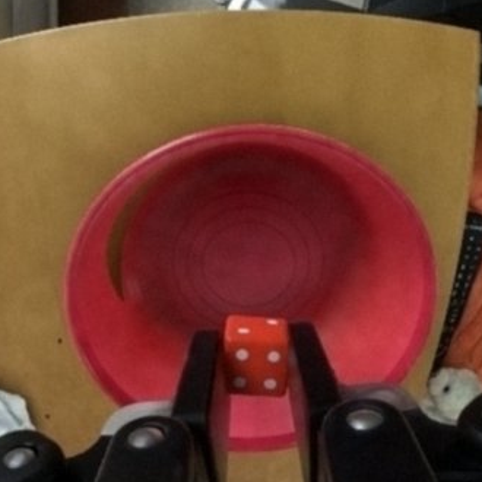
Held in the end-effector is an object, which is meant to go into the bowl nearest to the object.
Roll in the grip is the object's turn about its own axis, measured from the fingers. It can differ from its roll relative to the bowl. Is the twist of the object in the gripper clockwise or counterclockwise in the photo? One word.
clockwise
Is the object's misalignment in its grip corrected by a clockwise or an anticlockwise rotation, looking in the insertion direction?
Anticlockwise
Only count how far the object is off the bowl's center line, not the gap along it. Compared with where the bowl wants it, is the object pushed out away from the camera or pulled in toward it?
Pulled in
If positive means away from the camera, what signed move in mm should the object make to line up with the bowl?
+8.3 mm
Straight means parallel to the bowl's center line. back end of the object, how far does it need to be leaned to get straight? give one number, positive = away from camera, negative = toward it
+13°
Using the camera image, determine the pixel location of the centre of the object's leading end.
(255, 342)
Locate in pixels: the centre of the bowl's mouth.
(256, 329)
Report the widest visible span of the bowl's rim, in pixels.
361 px
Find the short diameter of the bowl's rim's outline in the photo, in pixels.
312 px
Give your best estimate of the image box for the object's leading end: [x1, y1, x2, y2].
[223, 313, 287, 370]
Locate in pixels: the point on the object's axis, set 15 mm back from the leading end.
(256, 369)
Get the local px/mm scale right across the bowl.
3.3
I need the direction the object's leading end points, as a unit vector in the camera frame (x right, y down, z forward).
[0.01, -0.15, 0.99]
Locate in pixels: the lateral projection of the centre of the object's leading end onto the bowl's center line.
(260, 366)
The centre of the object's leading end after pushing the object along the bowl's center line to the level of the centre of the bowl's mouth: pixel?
(251, 306)
